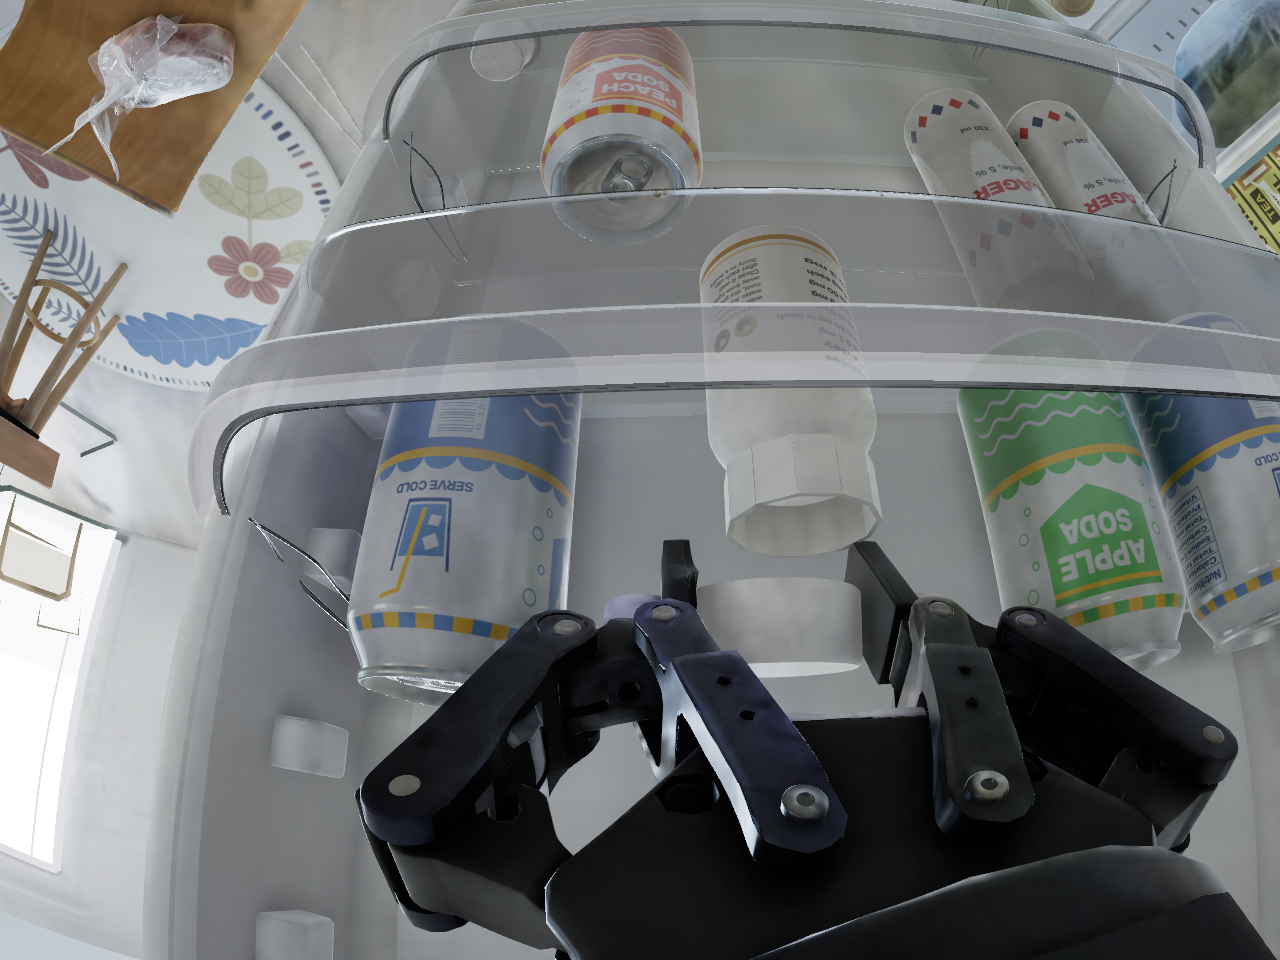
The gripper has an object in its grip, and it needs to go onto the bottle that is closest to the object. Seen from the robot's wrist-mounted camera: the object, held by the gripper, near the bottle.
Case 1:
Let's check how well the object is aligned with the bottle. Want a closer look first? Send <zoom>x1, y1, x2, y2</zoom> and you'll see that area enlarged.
<zoom>600, 450, 920, 770</zoom>
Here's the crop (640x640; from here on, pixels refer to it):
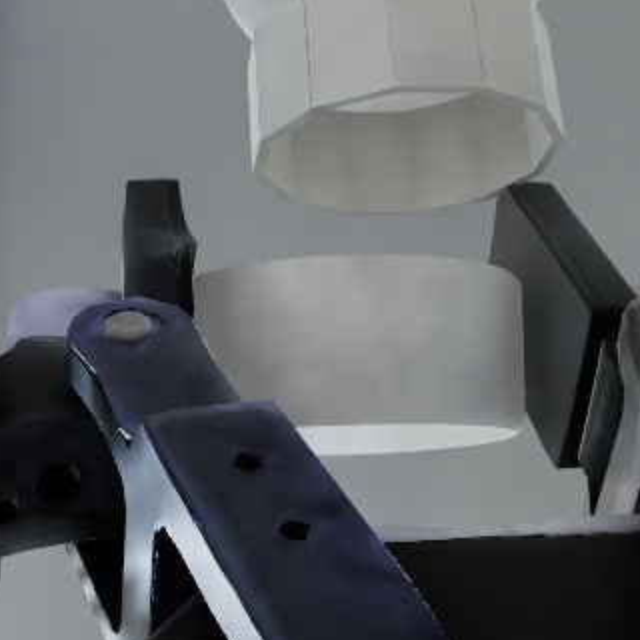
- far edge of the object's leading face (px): (351, 324)
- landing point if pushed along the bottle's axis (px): (339, 200)
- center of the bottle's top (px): (408, 159)
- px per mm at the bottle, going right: 8.3

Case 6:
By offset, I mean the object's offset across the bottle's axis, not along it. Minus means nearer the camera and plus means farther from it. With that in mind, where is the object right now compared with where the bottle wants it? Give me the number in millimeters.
+11.4 mm

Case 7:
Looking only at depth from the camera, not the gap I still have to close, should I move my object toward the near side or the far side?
Toward the near side.

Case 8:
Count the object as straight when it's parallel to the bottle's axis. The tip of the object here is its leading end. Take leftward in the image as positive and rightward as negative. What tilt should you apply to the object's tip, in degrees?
2°

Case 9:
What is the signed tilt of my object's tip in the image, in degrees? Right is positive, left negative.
2°

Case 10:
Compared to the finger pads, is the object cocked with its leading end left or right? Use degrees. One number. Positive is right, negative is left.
0
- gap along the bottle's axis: 12.6 mm

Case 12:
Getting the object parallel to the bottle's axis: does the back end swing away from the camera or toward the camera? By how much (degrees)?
toward, 6°

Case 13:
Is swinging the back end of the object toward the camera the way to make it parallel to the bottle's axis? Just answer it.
yes
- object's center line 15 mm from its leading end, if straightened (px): (350, 410)
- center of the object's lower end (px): (344, 293)
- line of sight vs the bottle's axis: 67°
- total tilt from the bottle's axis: 7°
